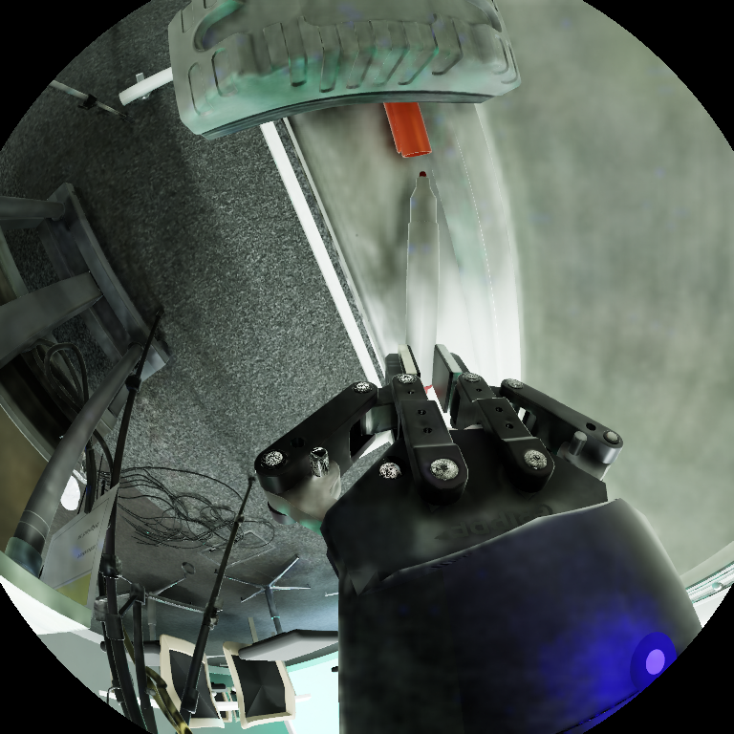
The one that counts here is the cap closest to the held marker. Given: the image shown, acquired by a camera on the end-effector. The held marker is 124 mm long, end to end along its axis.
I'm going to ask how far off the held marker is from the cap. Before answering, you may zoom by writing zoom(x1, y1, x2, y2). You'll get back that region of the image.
zoom(370, 140, 470, 240)
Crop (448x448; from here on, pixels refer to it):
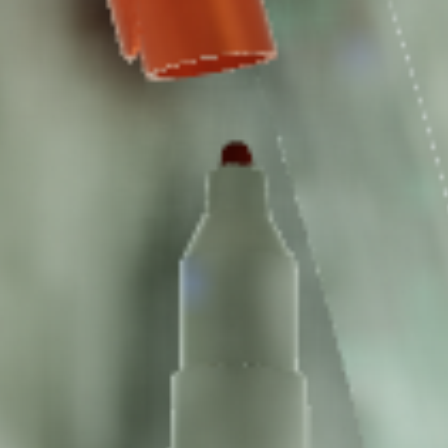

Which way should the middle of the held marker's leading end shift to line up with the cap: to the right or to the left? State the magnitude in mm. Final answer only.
Left, 1 mm

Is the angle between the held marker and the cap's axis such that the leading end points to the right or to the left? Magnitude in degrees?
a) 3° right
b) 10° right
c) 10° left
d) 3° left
b

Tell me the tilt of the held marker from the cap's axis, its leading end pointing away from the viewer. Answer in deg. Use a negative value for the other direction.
16

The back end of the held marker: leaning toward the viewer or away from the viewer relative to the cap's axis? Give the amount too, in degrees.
Toward, 16°

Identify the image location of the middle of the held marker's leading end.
(235, 143)

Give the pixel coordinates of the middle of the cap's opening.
(211, 65)

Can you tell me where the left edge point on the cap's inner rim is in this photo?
(154, 76)

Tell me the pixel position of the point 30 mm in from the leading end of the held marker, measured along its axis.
(239, 375)

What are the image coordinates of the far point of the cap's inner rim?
(213, 72)

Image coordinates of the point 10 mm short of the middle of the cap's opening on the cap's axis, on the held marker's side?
(230, 141)

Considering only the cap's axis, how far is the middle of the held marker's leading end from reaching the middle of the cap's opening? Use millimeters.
10 mm

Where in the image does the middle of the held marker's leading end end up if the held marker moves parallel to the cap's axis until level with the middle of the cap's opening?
(216, 64)

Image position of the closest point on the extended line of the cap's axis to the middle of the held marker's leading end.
(231, 144)
